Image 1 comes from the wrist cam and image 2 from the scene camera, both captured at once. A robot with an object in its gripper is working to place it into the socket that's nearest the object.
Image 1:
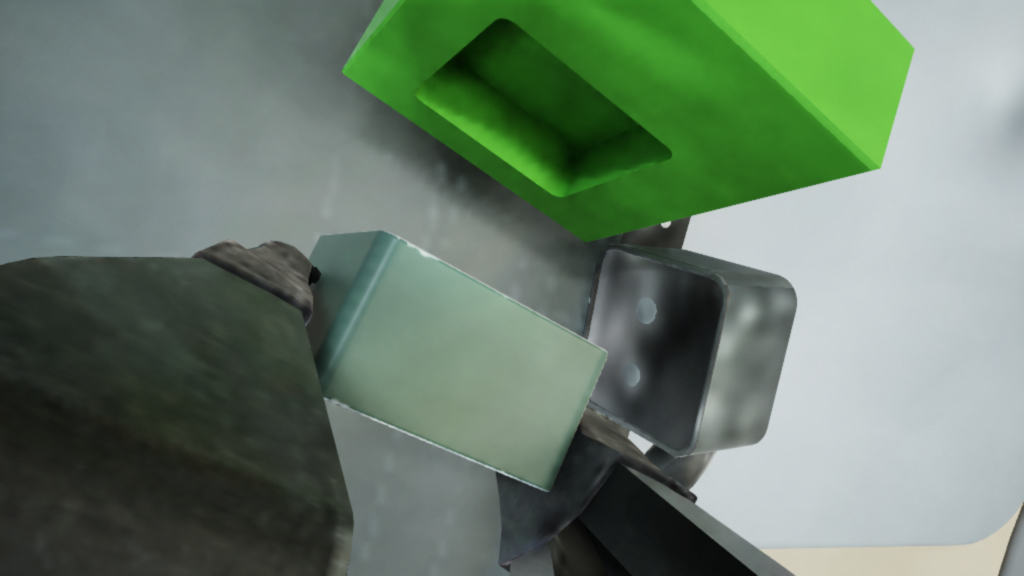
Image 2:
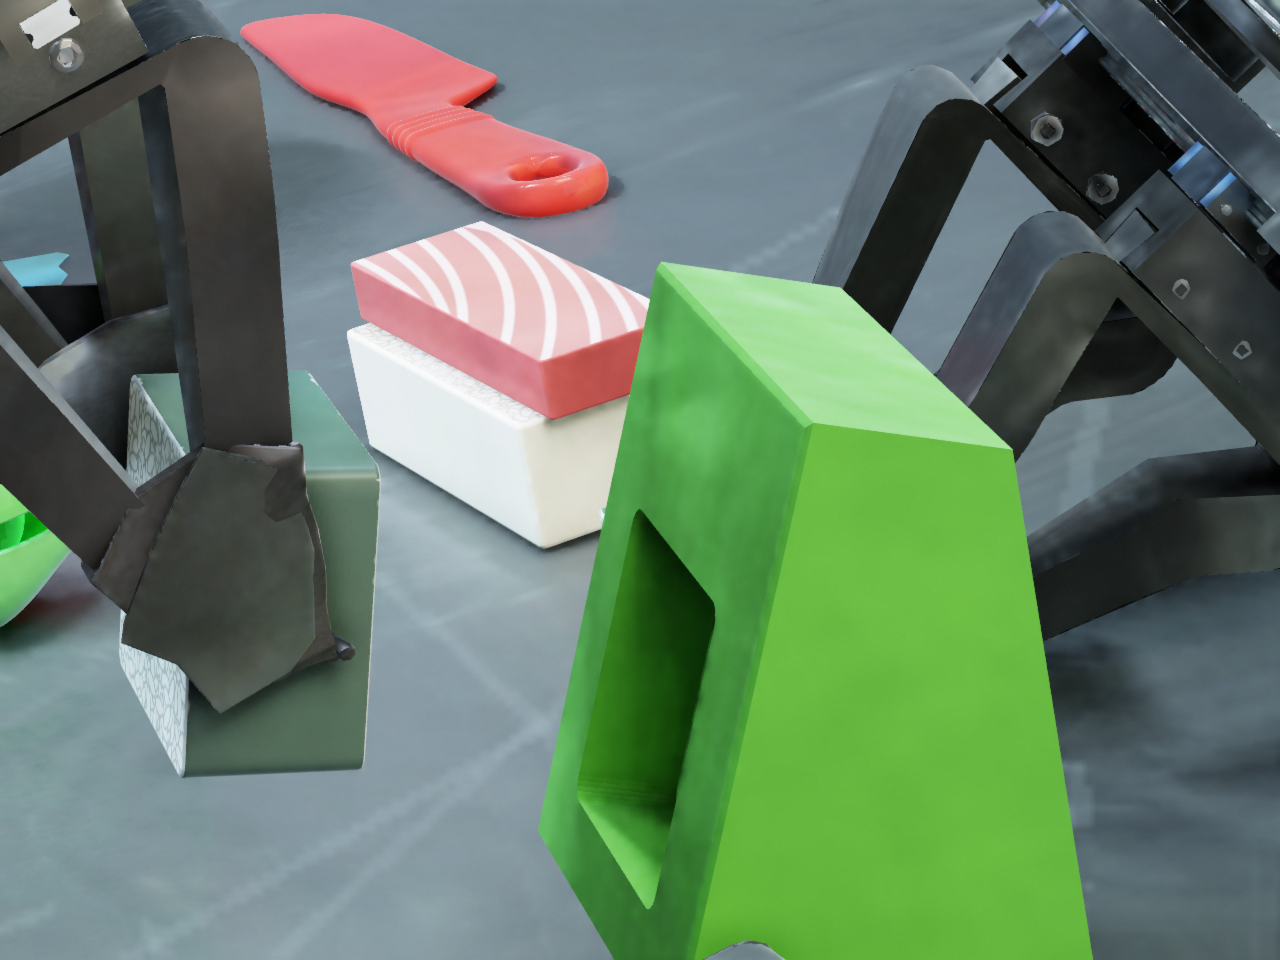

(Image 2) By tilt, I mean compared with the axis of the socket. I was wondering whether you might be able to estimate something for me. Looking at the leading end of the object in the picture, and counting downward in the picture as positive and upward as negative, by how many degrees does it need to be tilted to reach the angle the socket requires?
+9°
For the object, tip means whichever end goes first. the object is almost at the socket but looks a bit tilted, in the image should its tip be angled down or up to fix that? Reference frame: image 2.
its tip should be angled down.
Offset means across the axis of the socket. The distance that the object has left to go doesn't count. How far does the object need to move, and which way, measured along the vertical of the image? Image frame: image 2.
11.8 mm toward the bottom
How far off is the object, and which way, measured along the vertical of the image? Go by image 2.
11.8 mm toward the top
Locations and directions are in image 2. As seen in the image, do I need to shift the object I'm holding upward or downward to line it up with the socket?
downward
